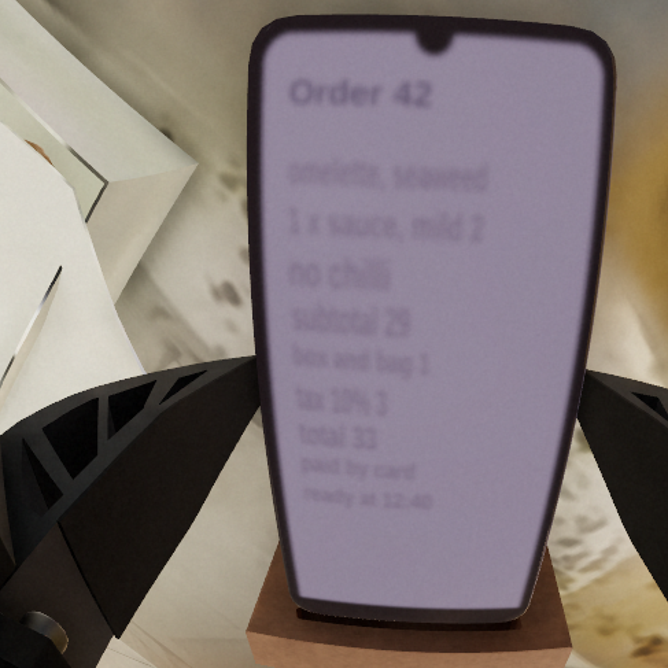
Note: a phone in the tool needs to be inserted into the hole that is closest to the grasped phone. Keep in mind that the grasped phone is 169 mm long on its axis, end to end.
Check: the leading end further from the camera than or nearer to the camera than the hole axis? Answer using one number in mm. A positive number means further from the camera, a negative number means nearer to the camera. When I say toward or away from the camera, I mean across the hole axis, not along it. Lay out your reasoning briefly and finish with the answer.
Leading end at (407, 616), hole at (408, 620)
Gap along the axis ≈ 9.2 mm
Pushed straight in, it lands at (407, 631)
Its miss has a component of 11.0 px nearer to the camera
Scale that way ≈ 2.22 px/mm
Offset = 11.0 / 2.22 = 5.0 mm
Final answer: -5.0
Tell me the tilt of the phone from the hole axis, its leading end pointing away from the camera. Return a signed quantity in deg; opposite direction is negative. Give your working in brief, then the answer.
If it were straight, the phone would be seen about 36° from end-on
It's seen about 34° from end-on
Its rear end leans 36 - 34 = 2° nearer to the camera, so its leading end points further from the camera
Final answer: +2
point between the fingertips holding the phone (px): (417, 409)
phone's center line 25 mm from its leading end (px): (409, 571)
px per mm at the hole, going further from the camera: 2.2
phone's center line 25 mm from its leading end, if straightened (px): (409, 569)
